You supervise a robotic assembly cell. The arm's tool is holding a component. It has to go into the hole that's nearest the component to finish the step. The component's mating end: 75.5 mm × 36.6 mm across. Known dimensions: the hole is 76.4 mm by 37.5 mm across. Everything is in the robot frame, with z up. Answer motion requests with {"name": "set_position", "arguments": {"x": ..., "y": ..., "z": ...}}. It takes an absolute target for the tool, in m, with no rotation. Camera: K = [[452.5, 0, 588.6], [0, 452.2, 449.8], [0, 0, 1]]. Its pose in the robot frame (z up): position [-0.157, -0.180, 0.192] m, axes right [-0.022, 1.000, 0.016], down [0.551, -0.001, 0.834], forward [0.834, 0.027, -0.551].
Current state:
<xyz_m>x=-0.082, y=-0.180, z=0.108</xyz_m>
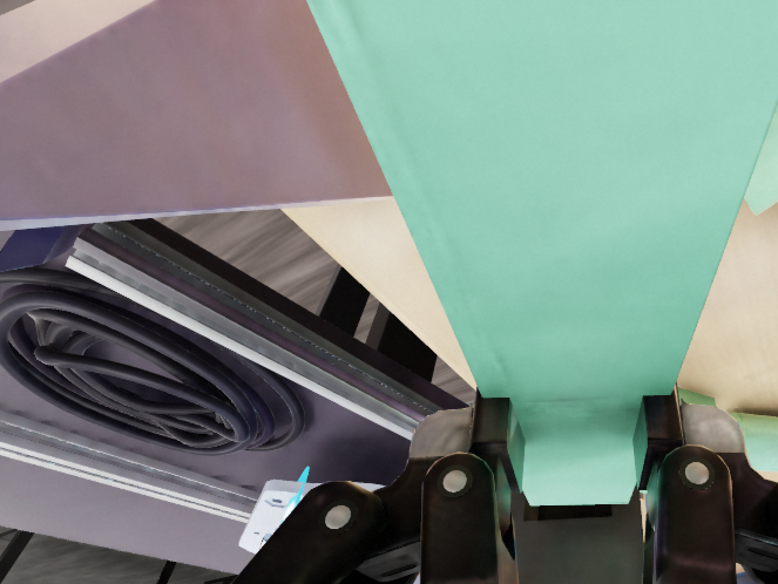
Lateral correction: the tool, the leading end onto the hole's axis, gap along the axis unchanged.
{"name": "set_position", "arguments": {"x": -0.081, "y": -0.188, "z": 0.101}}
